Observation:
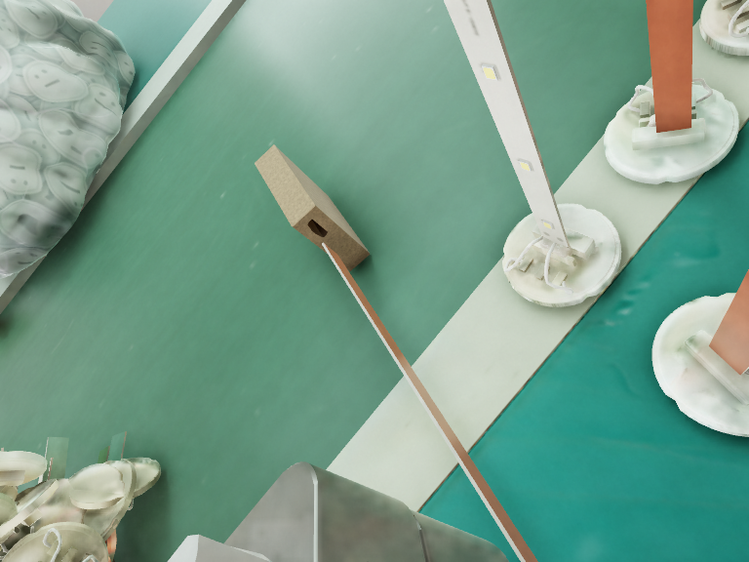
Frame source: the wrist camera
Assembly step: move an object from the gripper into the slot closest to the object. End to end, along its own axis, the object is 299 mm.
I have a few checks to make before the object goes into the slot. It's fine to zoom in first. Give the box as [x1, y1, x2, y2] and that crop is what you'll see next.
[250, 190, 380, 320]
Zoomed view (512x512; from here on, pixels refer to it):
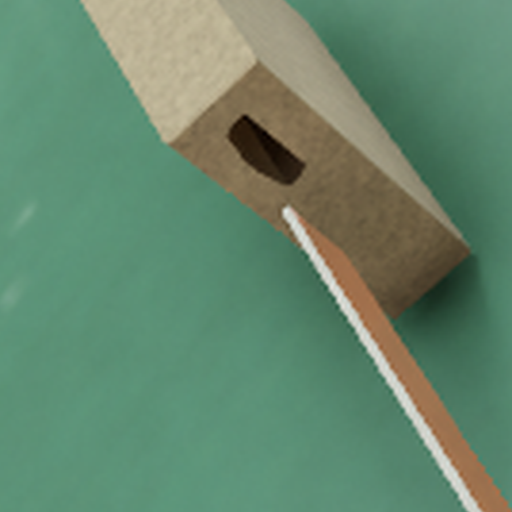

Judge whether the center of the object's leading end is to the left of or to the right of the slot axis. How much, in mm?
left, 0.1 mm

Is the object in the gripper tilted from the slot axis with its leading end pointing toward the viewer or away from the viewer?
away

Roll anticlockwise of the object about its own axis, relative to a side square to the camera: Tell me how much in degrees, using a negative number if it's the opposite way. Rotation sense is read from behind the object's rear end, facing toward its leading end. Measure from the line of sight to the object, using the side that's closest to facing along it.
15.0

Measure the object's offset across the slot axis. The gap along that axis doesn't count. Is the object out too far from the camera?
No

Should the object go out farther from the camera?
Yes

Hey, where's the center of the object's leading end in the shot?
x=313, y=232

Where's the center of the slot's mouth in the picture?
x=264, y=153

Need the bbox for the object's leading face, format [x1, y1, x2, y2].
[281, 205, 344, 258]

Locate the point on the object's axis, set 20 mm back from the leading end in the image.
x=384, y=351

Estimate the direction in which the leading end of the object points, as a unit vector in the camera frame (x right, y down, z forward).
[-0.41, -0.62, 0.67]

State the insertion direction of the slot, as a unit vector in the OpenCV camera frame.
[-0.46, -0.65, 0.60]

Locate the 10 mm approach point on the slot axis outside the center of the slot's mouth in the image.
x=299, y=208

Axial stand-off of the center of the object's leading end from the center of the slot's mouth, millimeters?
17.1 mm

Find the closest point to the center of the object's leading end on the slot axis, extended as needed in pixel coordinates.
x=325, y=248

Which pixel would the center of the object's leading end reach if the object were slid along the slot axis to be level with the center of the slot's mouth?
x=252, y=136
